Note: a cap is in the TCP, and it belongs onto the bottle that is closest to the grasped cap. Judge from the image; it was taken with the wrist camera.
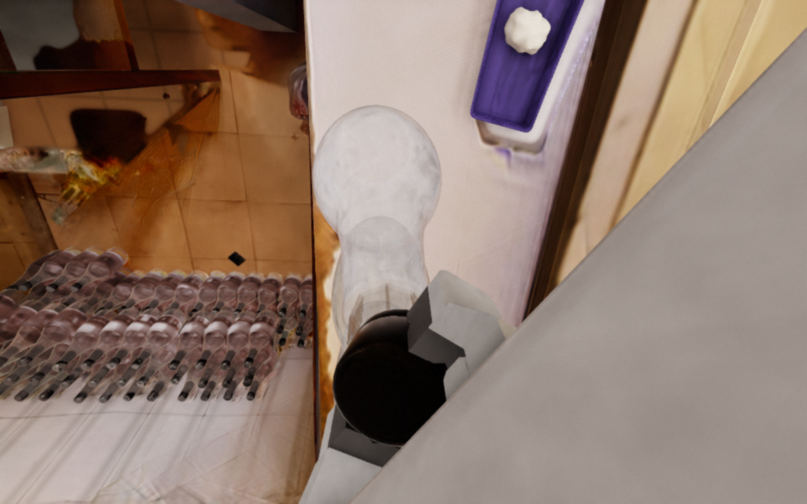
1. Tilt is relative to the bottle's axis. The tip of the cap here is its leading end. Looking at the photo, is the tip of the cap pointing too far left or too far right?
It's pointing too far right.
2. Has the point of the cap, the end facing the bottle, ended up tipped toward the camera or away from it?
Away from it
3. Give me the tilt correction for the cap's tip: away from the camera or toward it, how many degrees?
Toward the camera, 11°
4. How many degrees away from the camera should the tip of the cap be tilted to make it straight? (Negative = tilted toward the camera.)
-11°
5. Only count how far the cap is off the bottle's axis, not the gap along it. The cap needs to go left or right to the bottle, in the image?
Left
